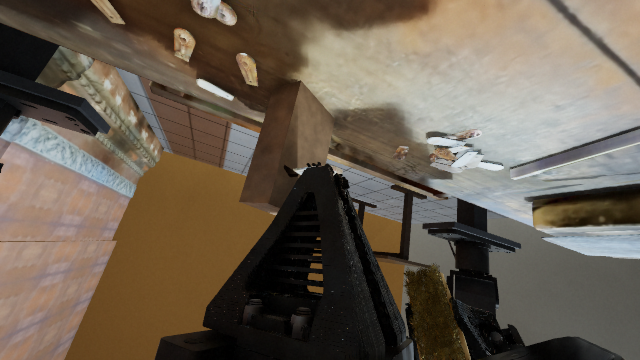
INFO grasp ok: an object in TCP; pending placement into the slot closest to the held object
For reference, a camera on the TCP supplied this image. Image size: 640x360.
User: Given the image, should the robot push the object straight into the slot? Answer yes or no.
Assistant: No. Move the object 8.6 mm further from the camera. Then push it straight in.
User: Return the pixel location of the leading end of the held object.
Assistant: [297, 172]
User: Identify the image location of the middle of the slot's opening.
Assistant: [290, 173]
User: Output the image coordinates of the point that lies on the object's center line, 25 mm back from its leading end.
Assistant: [335, 170]
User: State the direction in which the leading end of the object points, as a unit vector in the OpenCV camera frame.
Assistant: [-0.83, 0.02, 0.56]
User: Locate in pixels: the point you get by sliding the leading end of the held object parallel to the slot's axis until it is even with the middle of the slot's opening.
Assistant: [281, 173]
